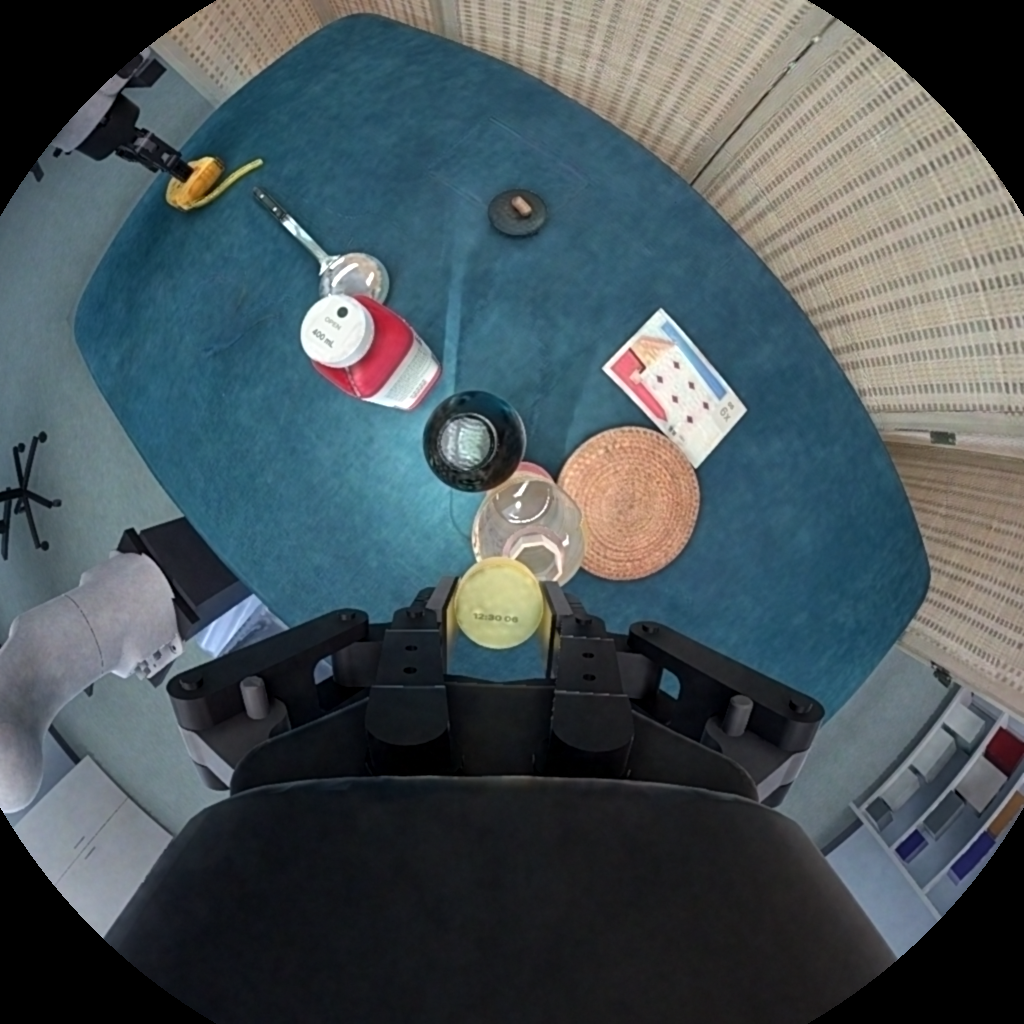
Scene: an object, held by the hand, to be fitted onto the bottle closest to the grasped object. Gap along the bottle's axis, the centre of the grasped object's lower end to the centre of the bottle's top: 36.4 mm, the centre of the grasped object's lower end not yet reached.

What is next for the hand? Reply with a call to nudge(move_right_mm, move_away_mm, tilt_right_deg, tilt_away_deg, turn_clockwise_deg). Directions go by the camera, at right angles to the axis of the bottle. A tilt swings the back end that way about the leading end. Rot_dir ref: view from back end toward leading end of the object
nudge(16.2, 2.2, -2, 9, 0)
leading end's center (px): [499, 596]
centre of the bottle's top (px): [536, 567]
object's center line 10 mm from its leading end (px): [499, 602]
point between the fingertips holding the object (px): [498, 609]
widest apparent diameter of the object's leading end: 80 px
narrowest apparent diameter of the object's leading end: 77 px
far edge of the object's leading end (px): [502, 633]
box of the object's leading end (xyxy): [458, 556, 539, 633]
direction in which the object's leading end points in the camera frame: [-0.03, -0.04, 1.00]
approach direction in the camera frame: [-0.01, -0.19, 0.98]
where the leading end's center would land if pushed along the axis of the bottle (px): [500, 565]
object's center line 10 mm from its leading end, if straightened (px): [498, 606]
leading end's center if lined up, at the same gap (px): [542, 597]
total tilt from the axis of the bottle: 9 degrees
